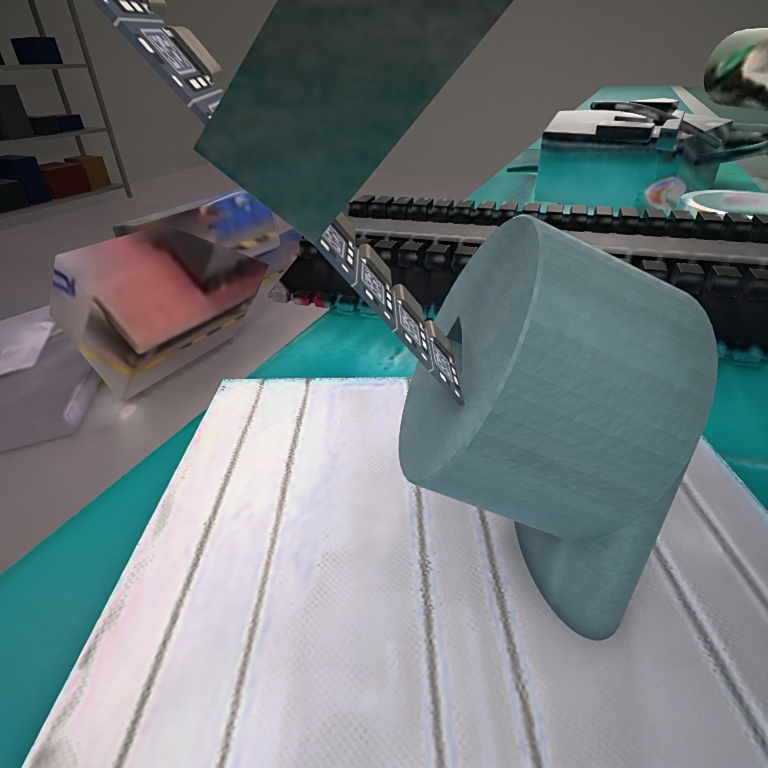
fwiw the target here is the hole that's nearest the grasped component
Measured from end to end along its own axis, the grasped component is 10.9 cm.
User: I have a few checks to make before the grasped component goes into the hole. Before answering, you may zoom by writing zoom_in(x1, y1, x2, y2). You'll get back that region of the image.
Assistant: zoom_in(180, 160, 580, 560)
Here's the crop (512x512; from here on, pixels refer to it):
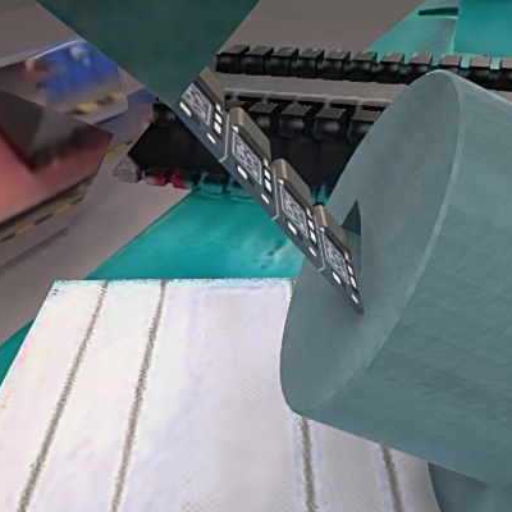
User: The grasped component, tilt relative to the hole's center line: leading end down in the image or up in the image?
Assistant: down
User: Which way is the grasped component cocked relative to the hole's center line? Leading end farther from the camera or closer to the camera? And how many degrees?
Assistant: 18 degrees farther
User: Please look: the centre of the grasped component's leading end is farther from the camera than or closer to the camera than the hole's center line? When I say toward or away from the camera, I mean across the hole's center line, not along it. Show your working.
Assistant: Leading end at (353, 277), hole at (352, 241)
Gap along the axis ≈ 1.1 mm
Pushed straight in, it lands at (359, 279)
Its miss has a component of 20.7 px closer to the camera
Scale that way ≈ 1.75 px/mm
Offset = 20.7 / 1.75 = 11.8 mm
Final answer: closer
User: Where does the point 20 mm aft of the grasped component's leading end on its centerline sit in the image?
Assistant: (279, 193)
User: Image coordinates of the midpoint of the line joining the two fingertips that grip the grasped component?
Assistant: (128, 7)
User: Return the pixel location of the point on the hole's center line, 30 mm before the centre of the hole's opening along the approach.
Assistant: (199, 176)
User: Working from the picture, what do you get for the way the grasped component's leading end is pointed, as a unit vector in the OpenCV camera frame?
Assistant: [0.62, 0.62, 0.48]
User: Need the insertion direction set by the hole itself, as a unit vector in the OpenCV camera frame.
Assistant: [0.91, 0.36, 0.18]
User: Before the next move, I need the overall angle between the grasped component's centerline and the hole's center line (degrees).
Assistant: 28
